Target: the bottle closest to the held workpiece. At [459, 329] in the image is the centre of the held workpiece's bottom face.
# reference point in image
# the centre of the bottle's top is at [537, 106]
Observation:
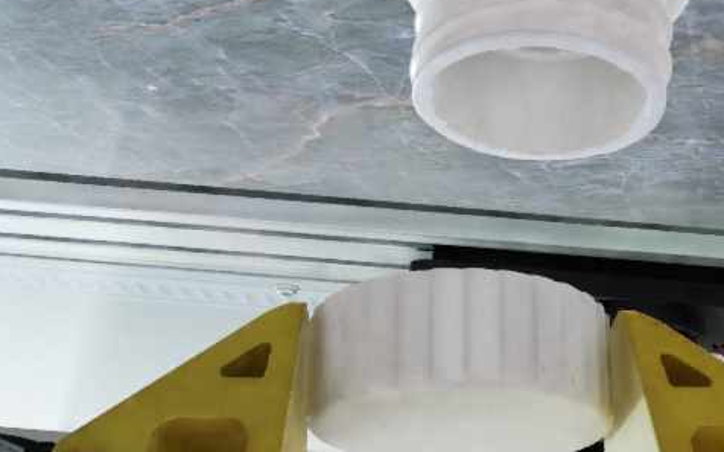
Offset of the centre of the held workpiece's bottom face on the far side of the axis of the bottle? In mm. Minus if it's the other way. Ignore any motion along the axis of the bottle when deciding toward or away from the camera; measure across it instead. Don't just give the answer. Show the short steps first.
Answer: Leading end at [459, 329], bottle at [537, 106]
Gap along the axis ≈ 30.7 mm
Pushed straight on, it lands at [475, 131]
Its miss has a component of 29.1 px away from the camera
Scale that way ≈ 3.24 px/mm
Offset = 29.1 / 3.24 = 9.0 mm
Answer: 9.0
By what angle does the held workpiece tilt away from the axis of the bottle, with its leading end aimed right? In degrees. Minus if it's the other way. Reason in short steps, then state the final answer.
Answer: Leading end at [459, 329]
10 mm back along its center line: [459, 397]
If it were straight, that would be at [453, 399]
The difference has a component of 5.9 px right
At about 7.3 px/mm, that's 5.9 / 7.3 = 0.8 mm
Its tail end leans asin(0.8 / 10) = 5° that way, so its leading end points left
Answer: -5
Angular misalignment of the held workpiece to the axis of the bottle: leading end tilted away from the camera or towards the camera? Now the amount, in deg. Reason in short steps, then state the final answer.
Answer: If it were straight, the held workpiece would be seen about 74° from end-on
It's seen about 69° from end-on
Its tail end leans 74 - 69 = 5° towards the camera, so its leading end points away from the camera
Answer: Away, 5 deg
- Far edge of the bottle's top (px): [530, 162]
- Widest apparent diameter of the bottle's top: 255 px
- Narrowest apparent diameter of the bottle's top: 125 px
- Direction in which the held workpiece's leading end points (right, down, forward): [0.00, -0.92, 0.39]
